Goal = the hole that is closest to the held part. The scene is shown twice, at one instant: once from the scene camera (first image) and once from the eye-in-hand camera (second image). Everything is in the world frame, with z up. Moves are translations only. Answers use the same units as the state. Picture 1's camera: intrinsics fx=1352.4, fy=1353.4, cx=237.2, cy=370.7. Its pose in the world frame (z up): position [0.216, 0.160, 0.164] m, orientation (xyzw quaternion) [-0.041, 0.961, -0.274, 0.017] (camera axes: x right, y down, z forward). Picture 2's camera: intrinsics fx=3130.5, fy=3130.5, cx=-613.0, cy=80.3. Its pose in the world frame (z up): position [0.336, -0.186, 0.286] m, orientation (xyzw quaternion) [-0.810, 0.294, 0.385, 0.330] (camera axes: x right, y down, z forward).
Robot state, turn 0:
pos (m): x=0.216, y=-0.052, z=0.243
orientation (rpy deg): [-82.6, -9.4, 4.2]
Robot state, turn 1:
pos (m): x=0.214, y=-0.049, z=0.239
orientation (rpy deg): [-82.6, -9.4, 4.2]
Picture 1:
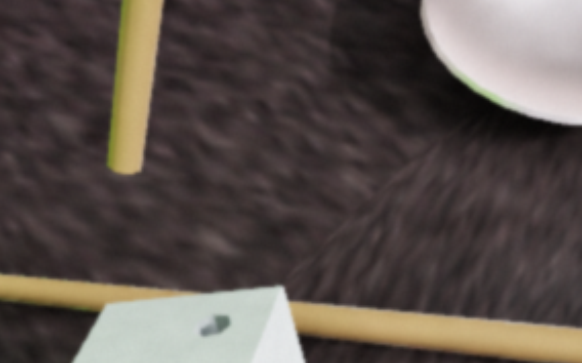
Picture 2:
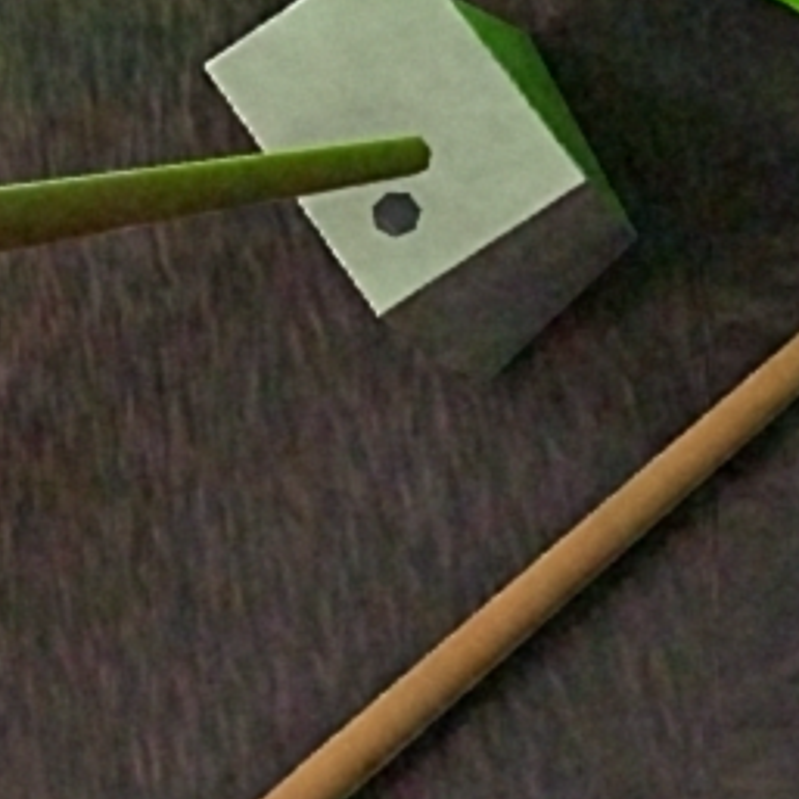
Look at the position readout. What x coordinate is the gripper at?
0.214
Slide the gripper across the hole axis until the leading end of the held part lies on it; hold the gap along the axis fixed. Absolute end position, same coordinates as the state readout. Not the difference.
x=0.208, y=-0.046, z=0.242
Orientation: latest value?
[-82.6, -9.4, 4.2]
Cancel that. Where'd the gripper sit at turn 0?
x=0.216, y=-0.052, z=0.243
